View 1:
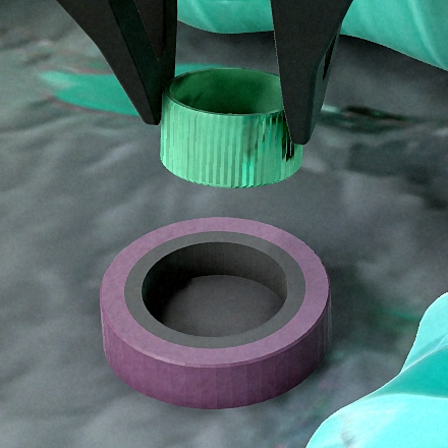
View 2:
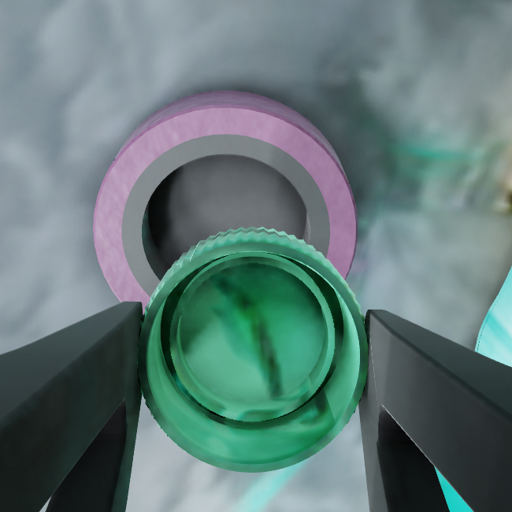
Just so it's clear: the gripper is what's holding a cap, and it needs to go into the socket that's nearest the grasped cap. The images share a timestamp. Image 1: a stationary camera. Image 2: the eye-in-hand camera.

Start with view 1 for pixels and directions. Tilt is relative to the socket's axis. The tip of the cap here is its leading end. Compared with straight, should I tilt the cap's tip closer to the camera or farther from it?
Farther from the camera.
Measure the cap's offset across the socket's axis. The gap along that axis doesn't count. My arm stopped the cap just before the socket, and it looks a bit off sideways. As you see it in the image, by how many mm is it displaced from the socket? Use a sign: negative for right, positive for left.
-5 mm
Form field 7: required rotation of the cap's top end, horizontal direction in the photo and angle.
Left, 4°
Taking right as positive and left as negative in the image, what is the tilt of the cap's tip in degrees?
-4°
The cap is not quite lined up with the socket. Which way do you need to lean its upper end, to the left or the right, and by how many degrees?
To the left, 4°
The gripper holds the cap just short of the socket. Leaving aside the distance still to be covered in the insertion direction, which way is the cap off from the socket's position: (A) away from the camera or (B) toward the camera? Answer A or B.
B
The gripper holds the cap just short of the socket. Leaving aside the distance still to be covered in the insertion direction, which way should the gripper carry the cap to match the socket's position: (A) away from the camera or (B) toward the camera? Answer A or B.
A
